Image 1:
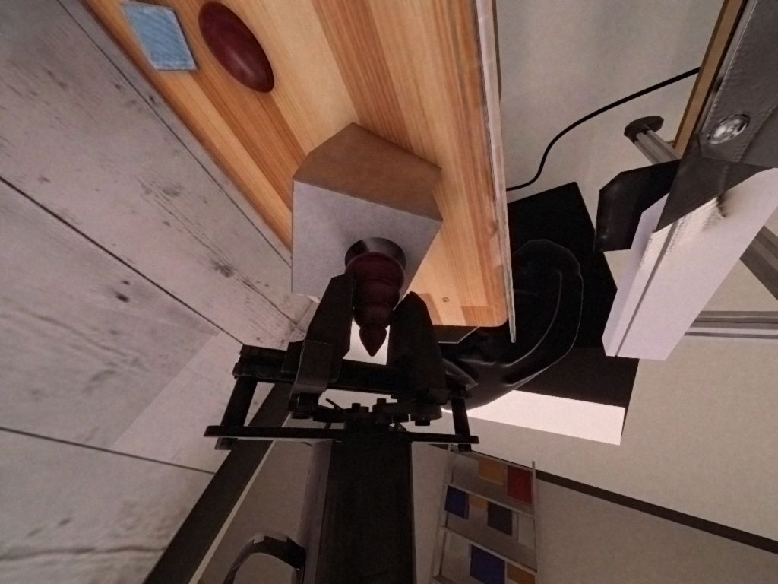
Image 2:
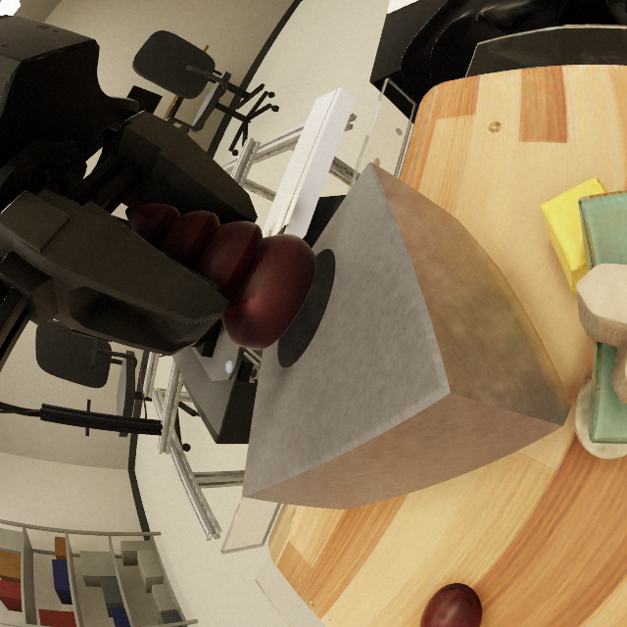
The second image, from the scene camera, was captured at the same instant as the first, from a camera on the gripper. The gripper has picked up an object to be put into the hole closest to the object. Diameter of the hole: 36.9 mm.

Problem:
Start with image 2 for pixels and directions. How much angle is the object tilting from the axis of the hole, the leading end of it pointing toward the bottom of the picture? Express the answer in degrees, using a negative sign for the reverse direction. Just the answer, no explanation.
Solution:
8
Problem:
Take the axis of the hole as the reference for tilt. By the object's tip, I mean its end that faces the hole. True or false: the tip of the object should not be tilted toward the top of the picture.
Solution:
False
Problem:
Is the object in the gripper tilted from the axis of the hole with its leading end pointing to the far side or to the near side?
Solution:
Far side
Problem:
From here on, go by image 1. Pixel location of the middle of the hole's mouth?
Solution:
(375, 263)
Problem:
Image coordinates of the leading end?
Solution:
(374, 268)
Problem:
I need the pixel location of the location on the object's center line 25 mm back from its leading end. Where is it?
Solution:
(373, 304)
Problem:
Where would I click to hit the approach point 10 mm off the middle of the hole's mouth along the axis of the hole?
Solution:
(375, 274)
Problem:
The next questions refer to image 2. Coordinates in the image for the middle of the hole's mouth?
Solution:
(303, 306)
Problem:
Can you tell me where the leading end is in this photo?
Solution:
(288, 302)
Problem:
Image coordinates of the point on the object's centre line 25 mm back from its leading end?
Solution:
(211, 258)
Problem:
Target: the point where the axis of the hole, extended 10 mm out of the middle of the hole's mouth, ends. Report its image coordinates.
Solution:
(271, 294)
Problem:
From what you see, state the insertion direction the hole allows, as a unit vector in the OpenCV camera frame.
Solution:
[0.88, 0.35, 0.32]
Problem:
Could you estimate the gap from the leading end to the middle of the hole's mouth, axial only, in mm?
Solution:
4.6
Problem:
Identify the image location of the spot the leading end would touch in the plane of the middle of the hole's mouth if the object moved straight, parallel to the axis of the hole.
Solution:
(302, 308)
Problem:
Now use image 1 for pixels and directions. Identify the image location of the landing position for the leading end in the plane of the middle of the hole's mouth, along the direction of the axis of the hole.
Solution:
(374, 263)
